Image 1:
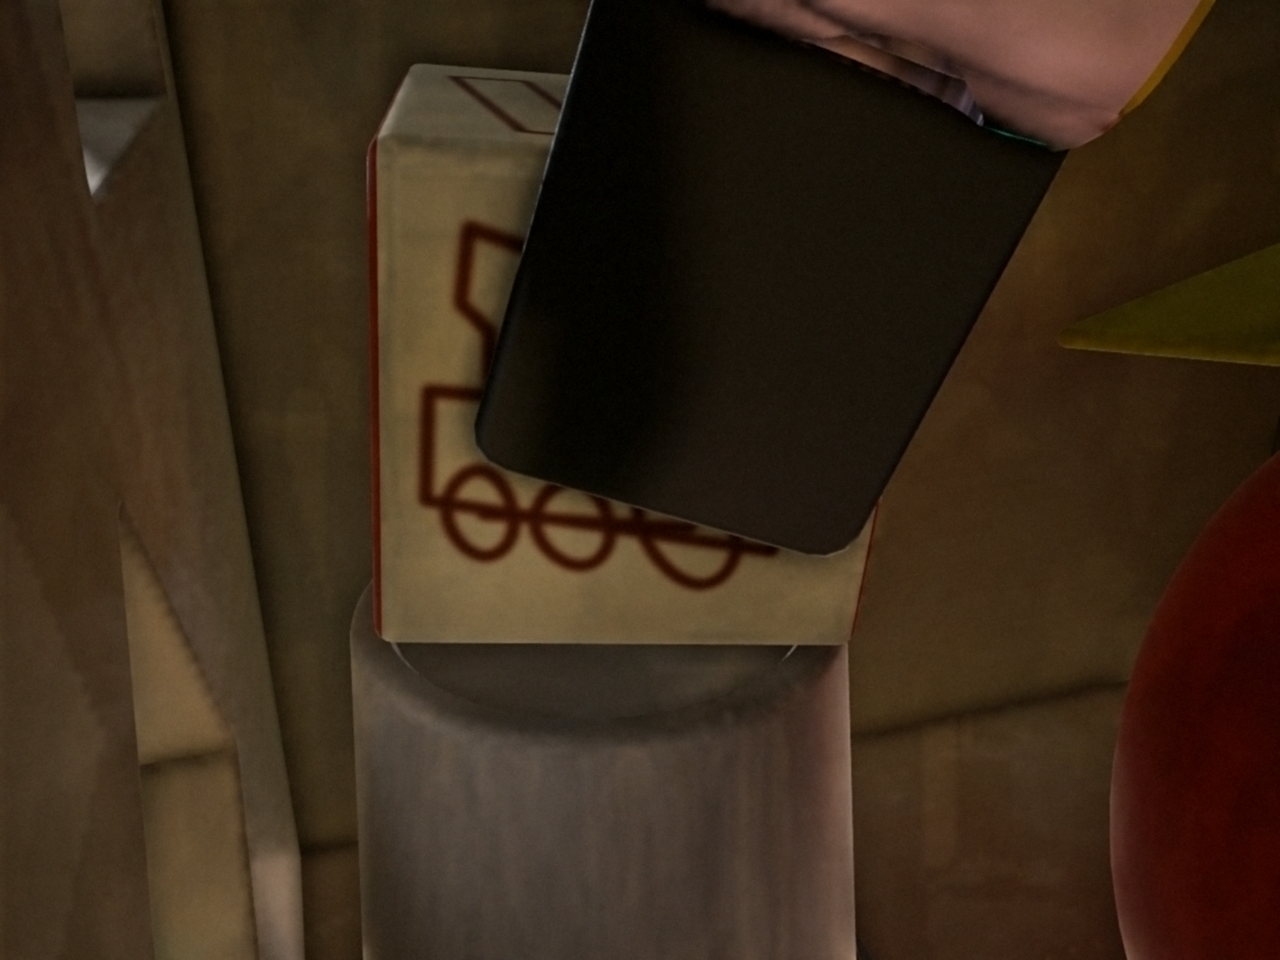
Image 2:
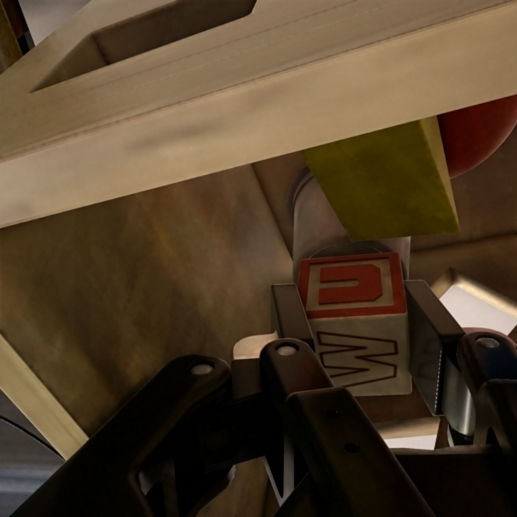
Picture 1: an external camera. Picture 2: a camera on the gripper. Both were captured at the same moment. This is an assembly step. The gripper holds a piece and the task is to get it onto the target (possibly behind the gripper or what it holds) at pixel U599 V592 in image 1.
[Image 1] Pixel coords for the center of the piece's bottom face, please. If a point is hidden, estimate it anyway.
(601, 534)

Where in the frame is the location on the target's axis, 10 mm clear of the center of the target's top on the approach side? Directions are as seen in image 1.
(596, 471)

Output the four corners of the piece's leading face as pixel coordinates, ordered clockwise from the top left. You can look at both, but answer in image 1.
(402, 442), (760, 453), (859, 653), (372, 650)

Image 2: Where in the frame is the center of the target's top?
(349, 282)

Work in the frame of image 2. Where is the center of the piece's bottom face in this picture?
(353, 294)

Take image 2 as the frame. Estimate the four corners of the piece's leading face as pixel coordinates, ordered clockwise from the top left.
(299, 258), (399, 249), (404, 328), (312, 333)

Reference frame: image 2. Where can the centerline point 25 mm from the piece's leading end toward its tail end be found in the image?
(354, 346)

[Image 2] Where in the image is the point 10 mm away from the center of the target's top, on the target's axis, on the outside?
(348, 303)

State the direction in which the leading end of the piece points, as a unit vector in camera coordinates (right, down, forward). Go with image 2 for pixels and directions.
[0.12, -0.54, 0.83]

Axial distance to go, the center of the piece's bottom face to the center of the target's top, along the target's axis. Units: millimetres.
5.7 mm

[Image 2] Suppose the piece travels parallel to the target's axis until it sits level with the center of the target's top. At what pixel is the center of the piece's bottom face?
(353, 282)

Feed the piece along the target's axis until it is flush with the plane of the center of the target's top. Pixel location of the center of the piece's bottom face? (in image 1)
(603, 602)

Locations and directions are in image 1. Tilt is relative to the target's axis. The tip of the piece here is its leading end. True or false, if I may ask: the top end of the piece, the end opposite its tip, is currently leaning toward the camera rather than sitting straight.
True

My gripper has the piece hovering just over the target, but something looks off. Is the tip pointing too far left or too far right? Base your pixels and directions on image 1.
Too far left.

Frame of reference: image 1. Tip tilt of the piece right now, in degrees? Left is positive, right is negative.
+5.6°

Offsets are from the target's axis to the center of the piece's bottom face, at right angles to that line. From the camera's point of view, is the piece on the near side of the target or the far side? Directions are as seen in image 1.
The near side.

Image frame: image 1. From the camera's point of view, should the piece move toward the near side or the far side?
Toward the far side.

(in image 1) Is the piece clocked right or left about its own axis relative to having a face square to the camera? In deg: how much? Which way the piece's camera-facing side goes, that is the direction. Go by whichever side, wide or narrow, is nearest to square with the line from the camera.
Right, 7.5 degrees

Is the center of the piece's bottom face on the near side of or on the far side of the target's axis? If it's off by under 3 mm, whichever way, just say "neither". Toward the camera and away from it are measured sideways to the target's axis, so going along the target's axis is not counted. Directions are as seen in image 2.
neither

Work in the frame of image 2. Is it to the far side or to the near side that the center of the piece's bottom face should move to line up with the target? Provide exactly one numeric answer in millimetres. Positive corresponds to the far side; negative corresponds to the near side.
+0.3
